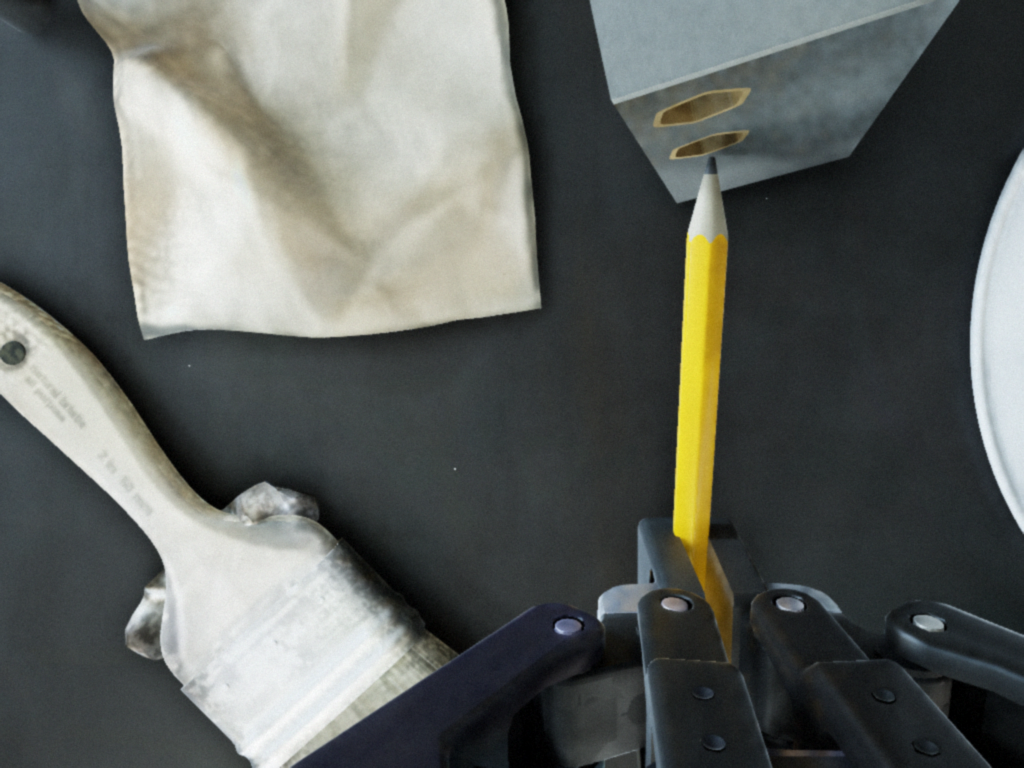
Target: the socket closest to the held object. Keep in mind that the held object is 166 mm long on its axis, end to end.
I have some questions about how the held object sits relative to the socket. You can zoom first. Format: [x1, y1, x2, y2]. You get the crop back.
[590, 100, 810, 320]
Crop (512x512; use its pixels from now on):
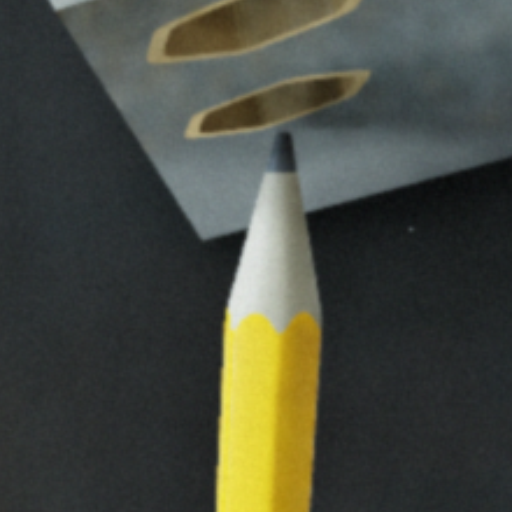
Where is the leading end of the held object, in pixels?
[283, 131]
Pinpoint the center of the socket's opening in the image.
[275, 105]
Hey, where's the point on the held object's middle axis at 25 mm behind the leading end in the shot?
[265, 450]
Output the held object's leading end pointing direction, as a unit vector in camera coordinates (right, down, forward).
[-0.03, -0.95, -0.32]
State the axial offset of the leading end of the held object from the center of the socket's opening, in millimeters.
2.1 mm
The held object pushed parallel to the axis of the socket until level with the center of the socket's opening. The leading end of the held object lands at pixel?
[277, 104]
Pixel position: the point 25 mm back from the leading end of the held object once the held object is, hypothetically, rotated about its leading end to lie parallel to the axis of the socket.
[349, 448]
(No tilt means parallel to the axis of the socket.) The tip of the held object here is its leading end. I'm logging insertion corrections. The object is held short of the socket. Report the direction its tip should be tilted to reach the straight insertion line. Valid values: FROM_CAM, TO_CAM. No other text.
FROM_CAM
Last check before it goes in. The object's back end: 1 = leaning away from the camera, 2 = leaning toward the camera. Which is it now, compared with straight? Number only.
1
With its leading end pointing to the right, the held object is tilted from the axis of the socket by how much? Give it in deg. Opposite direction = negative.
+15
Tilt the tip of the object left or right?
Left
